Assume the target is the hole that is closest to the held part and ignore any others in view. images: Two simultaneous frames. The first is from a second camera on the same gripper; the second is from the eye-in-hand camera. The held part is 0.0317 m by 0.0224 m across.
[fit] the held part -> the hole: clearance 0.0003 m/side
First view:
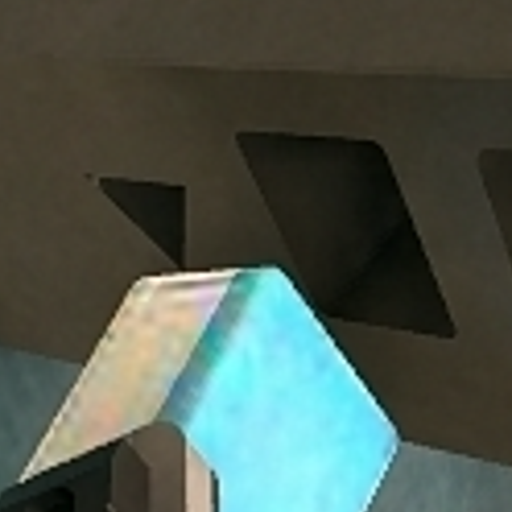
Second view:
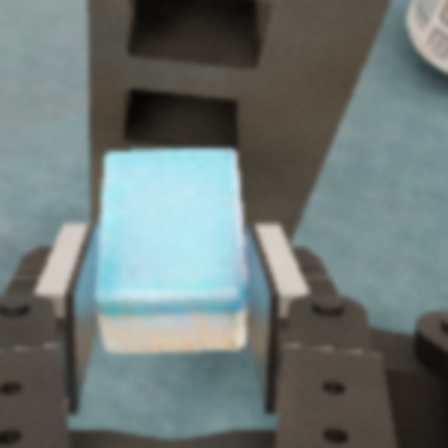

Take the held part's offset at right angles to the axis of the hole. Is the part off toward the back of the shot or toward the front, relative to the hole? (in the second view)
Toward the front

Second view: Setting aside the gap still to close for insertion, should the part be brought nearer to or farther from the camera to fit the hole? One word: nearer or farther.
farther

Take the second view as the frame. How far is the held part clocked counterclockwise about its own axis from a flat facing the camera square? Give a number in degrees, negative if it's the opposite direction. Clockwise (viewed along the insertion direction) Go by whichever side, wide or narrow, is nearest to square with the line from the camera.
2

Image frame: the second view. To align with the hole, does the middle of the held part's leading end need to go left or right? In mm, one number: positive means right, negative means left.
1.8

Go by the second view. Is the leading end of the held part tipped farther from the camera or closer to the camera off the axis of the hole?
Farther

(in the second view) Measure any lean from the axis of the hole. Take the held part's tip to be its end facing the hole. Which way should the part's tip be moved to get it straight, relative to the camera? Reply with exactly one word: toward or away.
toward

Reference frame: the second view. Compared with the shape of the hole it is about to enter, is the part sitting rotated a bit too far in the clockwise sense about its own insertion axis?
No

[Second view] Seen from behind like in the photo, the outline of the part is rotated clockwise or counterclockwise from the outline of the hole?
counterclockwise

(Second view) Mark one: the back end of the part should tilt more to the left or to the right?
left

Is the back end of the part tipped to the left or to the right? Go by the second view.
right
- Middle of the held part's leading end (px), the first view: [273, 354]
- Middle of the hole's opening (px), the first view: [347, 237]
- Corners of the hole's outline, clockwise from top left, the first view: [230, 129], [381, 140], [460, 340], [319, 316]
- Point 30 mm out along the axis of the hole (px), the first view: [214, 411]
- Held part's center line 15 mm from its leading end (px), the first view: [219, 454]
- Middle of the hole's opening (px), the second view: [183, 122]
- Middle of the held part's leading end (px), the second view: [172, 177]
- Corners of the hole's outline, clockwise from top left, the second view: [125, 88], [248, 101], [235, 153], [123, 141]
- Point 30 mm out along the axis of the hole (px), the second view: [175, 215]
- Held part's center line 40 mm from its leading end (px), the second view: [172, 317]
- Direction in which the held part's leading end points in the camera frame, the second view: [-0.01, -0.71, 0.71]
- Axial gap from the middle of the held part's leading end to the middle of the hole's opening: 21.4 mm
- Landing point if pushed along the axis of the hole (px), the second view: [177, 112]
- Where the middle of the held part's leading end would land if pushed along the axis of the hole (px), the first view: [368, 228]

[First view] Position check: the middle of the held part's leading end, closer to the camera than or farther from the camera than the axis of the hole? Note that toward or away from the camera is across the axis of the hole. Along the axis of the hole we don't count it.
Closer

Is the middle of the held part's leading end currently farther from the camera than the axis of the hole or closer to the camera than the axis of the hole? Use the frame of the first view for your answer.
Closer
